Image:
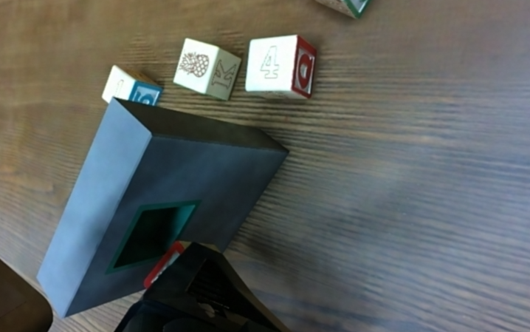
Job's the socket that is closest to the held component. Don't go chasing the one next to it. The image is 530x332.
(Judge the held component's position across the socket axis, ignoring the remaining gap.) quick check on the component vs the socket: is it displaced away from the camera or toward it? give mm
away from the camera, 16 mm
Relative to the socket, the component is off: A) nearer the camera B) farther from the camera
B
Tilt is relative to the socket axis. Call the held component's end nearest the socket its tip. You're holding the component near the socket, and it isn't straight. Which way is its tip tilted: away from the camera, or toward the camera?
away
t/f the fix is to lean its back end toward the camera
false
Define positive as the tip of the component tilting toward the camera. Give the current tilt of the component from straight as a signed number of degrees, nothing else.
-6
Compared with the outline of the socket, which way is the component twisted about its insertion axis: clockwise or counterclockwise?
It's twisted clockwise.
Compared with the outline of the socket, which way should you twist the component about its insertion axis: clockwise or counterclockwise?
Twist it counterclockwise.
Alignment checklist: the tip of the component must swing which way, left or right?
left
